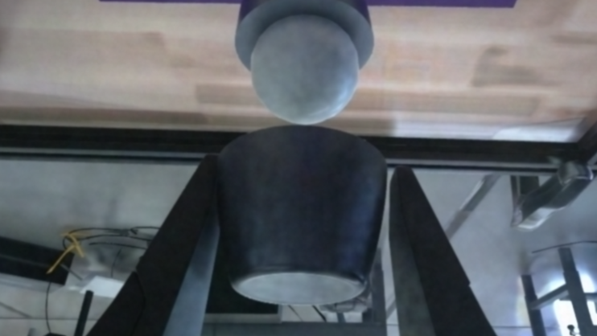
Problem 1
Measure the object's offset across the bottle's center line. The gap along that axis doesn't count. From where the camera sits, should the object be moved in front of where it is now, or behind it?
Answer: behind
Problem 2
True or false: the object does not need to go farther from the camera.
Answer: False
